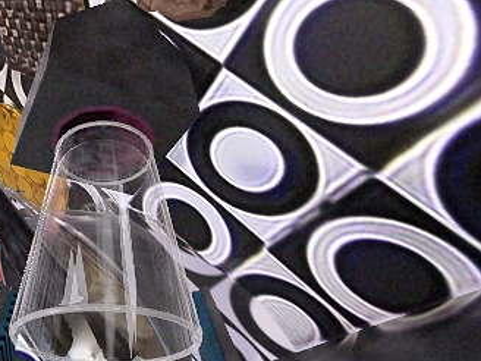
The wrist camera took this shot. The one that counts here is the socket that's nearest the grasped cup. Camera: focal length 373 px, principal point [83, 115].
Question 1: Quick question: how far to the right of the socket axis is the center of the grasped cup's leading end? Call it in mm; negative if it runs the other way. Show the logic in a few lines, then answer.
Leading end at [103, 154], socket at [102, 143]
Gap along the axis ≈ 31.9 mm
Pushed straight in, it lands at [103, 113]
Its miss has a component of 0.9 px to the right
Scale that way ≈ 1.62 px/mm
Offset = 0.9 / 1.62 = 0.6 mm
Answer: 0.6
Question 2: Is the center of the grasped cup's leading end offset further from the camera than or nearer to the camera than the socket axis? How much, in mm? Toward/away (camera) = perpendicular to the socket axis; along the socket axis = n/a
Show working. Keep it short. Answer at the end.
Leading end at [103, 154], socket at [102, 143]
Gap along the axis ≈ 31.9 mm
Pushed straight in, it lands at [103, 113]
Its miss has a component of 30.1 px nearer to the camera
Scale that way ≈ 1.12 px/mm
Offset = 30.1 / 1.12 = 26.9 mm
Answer: nearer, 26.9 mm
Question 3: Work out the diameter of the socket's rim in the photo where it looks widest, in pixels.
92 px
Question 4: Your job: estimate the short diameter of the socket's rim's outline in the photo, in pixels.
61 px
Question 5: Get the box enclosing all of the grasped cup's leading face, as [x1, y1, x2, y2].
[55, 120, 153, 183]
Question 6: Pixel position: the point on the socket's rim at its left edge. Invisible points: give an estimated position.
[56, 143]
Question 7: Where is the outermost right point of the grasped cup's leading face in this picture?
[153, 154]
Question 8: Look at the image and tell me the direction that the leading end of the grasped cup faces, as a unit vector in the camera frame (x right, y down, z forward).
[0.04, -0.70, 0.71]
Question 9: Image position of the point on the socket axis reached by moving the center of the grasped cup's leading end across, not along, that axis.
[102, 184]
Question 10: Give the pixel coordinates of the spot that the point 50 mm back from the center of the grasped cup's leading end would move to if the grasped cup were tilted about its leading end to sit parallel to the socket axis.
[103, 242]
